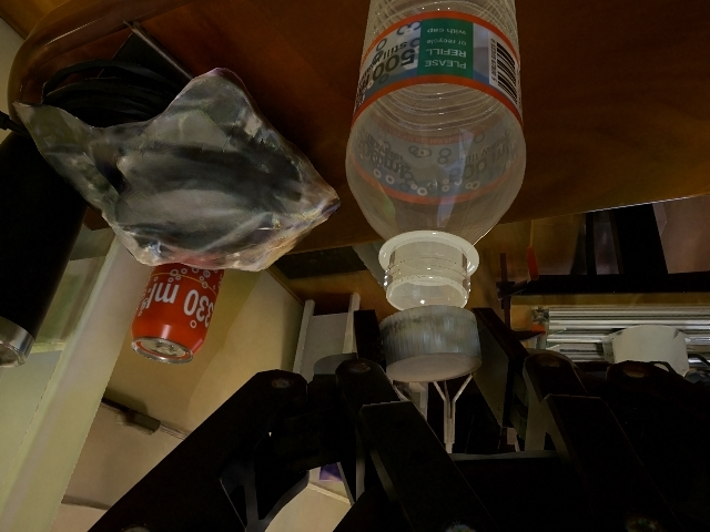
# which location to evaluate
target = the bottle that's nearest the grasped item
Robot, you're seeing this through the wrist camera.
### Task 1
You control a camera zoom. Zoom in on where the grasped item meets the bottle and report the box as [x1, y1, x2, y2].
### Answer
[340, 250, 480, 390]
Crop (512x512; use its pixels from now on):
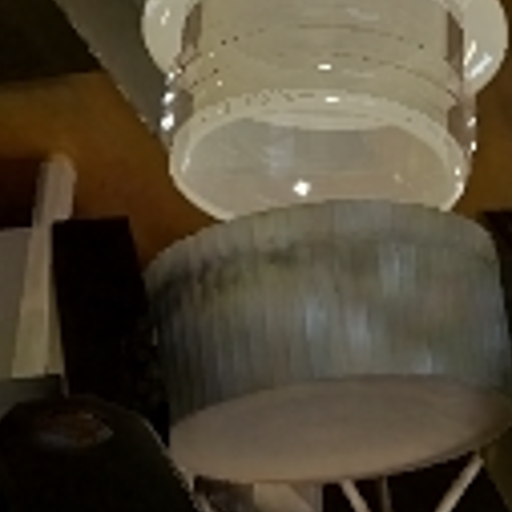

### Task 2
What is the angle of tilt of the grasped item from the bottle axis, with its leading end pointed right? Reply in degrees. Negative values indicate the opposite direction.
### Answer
-10.0

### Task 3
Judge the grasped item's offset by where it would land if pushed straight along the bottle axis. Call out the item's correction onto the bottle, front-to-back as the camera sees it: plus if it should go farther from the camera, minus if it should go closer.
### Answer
-5.4 mm

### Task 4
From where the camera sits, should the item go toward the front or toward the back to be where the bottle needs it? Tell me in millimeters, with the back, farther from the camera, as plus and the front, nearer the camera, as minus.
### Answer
-5.4 mm

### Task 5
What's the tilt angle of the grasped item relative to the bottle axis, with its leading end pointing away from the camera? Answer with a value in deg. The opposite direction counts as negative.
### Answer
-3.2
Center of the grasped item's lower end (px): [315, 269]
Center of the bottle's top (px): [315, 177]
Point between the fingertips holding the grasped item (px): [296, 314]
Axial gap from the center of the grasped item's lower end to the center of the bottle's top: 6.0 mm
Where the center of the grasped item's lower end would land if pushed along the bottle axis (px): [318, 206]
